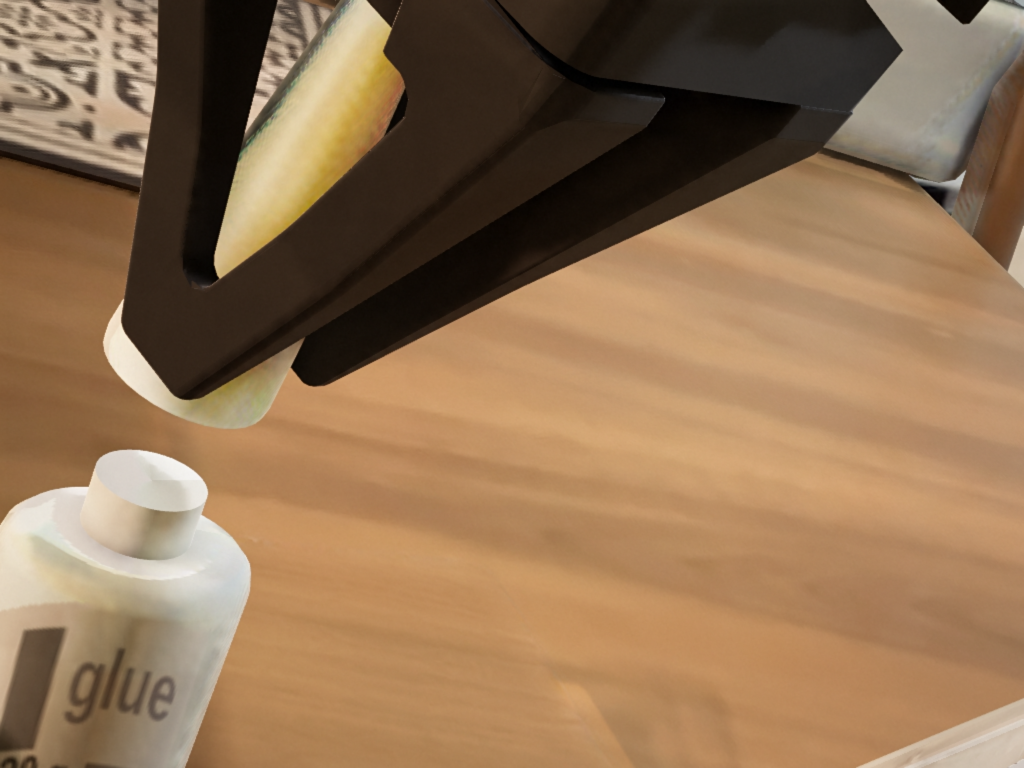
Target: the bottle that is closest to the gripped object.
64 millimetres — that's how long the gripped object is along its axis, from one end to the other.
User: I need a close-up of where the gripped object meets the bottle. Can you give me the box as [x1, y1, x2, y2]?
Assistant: [30, 0, 660, 630]
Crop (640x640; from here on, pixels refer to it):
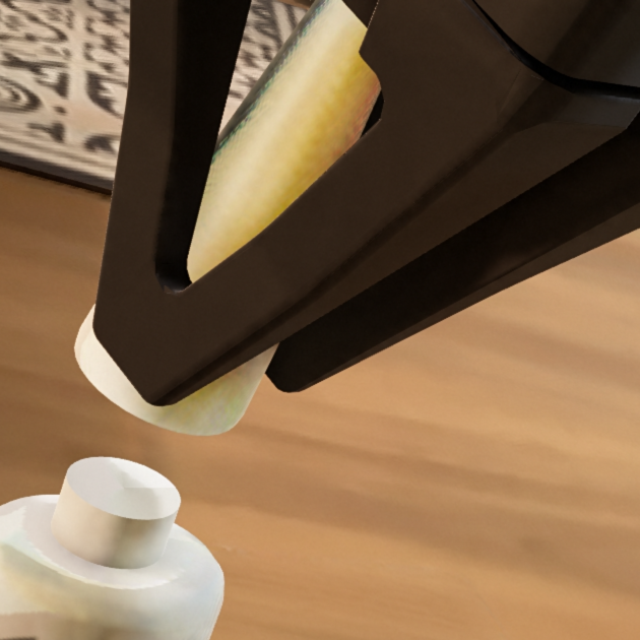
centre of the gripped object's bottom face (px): (158, 380)
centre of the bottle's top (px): (124, 487)
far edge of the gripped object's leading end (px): (172, 339)
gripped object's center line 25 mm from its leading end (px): (242, 228)
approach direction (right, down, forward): [-0.34, 0.86, 0.38]
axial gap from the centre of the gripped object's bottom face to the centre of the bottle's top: 16 mm
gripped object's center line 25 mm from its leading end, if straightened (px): (213, 210)

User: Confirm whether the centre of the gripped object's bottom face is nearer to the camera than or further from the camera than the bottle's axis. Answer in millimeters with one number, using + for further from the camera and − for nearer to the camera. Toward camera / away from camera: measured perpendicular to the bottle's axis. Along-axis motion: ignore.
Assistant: +1

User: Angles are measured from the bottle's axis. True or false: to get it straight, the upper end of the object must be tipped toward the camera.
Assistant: False

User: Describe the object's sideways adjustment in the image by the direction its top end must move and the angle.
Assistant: Left, 9.5°
